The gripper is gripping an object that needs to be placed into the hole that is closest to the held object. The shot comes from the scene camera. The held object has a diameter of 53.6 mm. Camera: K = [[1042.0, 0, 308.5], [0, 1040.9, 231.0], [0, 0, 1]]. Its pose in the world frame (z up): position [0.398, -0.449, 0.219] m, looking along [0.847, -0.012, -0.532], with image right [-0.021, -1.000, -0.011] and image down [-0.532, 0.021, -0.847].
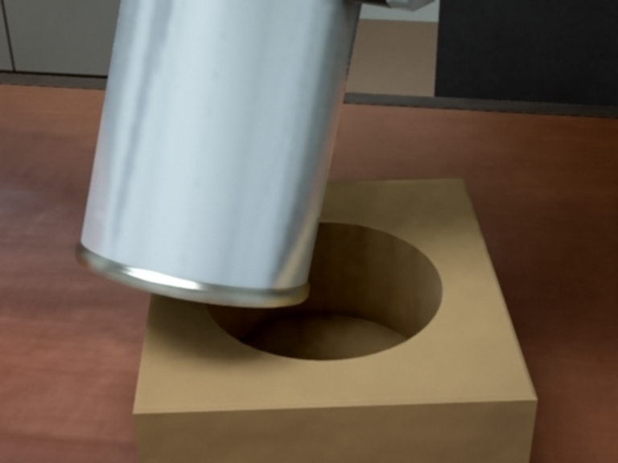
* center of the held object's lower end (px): (192, 275)
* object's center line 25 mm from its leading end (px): (212, 168)
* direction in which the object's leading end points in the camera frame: [-0.19, 0.97, 0.13]
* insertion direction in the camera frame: [0.01, 0.85, 0.53]
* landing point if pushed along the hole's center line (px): (196, 318)
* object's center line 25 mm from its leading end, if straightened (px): (184, 180)
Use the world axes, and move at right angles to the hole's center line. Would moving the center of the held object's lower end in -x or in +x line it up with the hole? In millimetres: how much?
13 mm +x
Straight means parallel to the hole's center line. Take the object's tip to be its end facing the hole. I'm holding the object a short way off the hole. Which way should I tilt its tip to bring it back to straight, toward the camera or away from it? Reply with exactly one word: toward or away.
away
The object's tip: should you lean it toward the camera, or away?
away
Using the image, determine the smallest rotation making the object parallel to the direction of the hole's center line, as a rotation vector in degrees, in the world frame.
[-12, -24, 0]
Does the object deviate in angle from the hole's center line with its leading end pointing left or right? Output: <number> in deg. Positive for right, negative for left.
-13.1
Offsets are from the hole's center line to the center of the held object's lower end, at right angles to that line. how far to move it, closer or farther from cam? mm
farther, 11 mm
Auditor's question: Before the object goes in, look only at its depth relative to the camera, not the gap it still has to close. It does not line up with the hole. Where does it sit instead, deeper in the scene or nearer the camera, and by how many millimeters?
Nearer the camera, 11 mm
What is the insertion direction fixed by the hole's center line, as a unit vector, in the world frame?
[0.00, 0.00, -1.00]
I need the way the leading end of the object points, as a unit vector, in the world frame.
[-0.40, 0.21, -0.89]
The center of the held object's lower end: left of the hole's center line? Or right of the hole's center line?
left
